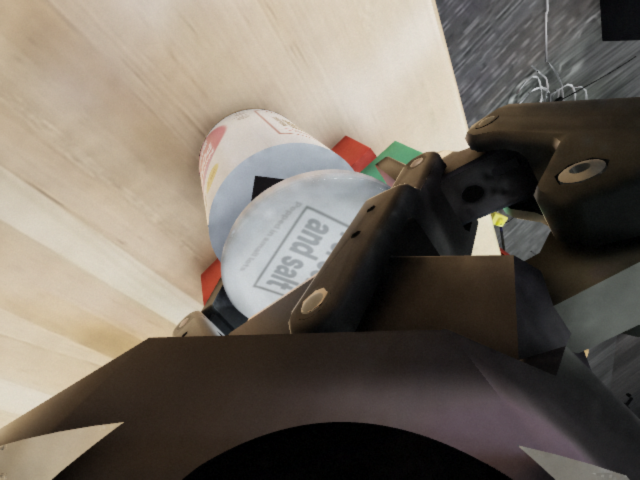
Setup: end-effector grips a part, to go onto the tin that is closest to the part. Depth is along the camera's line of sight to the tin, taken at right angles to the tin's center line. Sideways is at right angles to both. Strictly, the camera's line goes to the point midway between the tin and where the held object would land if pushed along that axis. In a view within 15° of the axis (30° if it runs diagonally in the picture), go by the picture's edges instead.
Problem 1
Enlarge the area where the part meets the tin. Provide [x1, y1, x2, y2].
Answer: [20, 40, 400, 420]
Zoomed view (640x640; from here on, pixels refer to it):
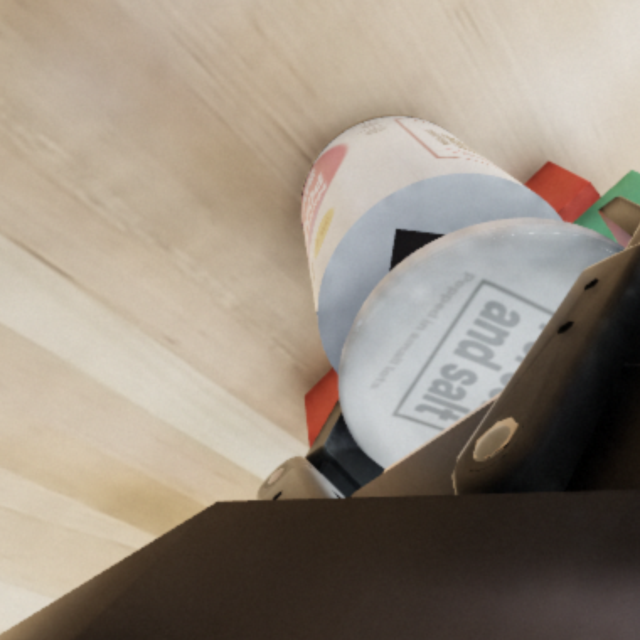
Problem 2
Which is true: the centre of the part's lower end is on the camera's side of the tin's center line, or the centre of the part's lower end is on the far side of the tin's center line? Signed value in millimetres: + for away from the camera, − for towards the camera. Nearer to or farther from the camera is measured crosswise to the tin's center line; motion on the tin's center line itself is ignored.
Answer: 5.7
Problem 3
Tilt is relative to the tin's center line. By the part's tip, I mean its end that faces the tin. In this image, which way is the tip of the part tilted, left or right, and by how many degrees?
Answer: Right, 10.8 degrees
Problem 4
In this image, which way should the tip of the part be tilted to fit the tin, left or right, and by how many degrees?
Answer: Left, 10.8 degrees
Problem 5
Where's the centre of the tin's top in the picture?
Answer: [459, 309]
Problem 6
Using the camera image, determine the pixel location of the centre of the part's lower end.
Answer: [512, 370]
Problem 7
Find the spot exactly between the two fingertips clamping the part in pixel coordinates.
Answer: [496, 313]
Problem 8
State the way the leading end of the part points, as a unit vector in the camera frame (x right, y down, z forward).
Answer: [-0.18, -0.55, 0.81]
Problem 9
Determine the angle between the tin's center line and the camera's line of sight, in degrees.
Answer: 31.8 degrees
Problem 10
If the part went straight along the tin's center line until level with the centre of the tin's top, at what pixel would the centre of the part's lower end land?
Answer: [477, 318]
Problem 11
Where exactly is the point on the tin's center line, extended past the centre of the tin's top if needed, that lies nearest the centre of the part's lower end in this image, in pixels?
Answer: [492, 360]
